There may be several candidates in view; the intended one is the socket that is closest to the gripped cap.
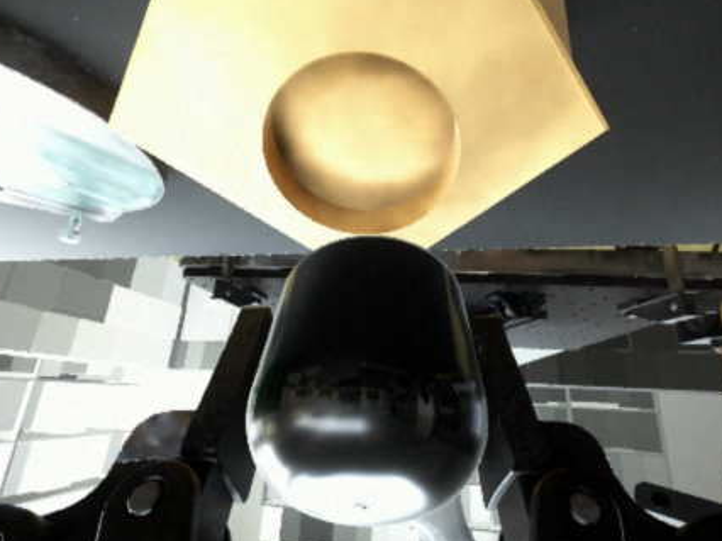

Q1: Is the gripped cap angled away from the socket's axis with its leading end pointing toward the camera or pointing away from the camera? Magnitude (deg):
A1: 13° away
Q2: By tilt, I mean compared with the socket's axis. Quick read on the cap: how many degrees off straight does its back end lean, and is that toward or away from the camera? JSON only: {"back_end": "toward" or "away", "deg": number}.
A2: {"back_end": "toward", "deg": 13}
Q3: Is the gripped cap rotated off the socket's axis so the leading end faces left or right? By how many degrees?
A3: 1° right
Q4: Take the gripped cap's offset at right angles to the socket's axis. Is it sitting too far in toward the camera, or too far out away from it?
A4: Too far out away from it
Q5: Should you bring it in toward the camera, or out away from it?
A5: In toward the camera
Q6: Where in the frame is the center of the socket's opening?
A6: (361, 162)
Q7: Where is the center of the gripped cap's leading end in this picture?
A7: (372, 312)
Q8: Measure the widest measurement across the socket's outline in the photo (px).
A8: 200
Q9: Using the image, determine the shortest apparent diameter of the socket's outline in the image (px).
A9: 181
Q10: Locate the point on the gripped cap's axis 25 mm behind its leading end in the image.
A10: (369, 382)
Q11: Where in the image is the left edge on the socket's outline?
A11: (263, 156)
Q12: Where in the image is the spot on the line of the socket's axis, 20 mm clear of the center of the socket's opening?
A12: (357, 208)
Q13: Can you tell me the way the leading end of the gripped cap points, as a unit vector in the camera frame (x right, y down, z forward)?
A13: [0.01, -0.64, 0.77]
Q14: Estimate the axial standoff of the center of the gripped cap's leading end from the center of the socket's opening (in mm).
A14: 30.8
